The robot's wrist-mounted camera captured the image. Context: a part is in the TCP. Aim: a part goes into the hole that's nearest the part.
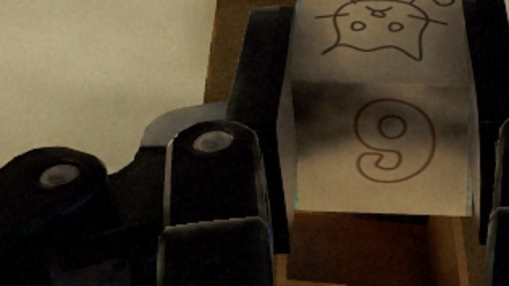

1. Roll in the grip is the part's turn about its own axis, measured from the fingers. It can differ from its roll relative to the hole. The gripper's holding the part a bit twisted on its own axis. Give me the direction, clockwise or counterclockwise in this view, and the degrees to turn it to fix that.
Counterclockwise, 5°
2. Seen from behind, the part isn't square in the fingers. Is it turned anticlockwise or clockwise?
clockwise
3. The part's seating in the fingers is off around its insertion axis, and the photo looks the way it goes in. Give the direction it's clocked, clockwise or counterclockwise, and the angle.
clockwise, 5°
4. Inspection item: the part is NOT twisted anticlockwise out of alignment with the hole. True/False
True
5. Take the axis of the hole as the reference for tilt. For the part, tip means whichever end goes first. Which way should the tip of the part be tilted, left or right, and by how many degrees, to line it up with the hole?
Left, 13 degrees
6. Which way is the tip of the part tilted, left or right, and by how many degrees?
Right, 13 degrees
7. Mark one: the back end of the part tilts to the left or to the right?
left
